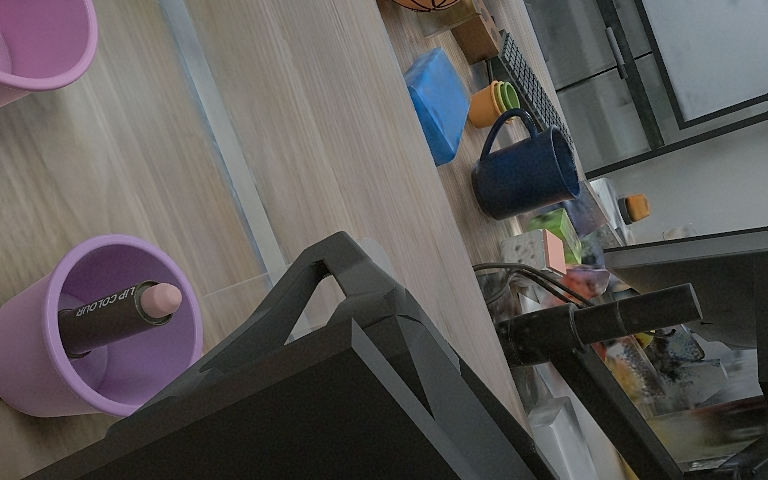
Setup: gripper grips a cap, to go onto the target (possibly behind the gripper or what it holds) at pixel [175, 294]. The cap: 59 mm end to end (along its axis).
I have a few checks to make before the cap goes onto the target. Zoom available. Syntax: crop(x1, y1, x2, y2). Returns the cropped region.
crop(130, 260, 270, 400)
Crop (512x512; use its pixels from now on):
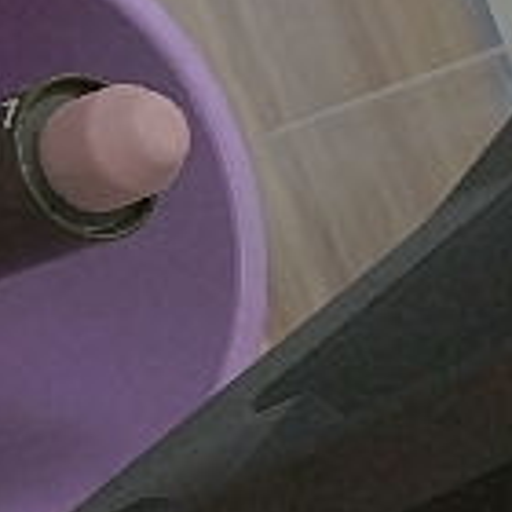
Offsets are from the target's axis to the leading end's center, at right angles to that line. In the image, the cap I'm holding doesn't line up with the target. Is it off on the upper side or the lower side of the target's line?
lower
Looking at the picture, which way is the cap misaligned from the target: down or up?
Down
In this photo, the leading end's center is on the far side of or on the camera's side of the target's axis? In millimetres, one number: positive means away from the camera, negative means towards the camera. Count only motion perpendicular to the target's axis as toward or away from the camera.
1.3
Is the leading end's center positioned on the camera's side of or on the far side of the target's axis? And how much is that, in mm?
far side, 1.3 mm
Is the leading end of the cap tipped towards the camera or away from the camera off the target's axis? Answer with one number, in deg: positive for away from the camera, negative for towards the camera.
-2.3
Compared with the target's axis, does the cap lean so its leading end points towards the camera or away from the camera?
towards
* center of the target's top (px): [166, 127]
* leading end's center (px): [326, 233]
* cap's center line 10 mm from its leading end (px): [415, 203]
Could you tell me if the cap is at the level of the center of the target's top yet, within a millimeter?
no
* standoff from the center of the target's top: 12.5 mm
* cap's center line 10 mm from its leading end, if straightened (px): [412, 206]
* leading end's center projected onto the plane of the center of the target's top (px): [224, 265]
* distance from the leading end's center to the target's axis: 13.1 mm
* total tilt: 2.4°
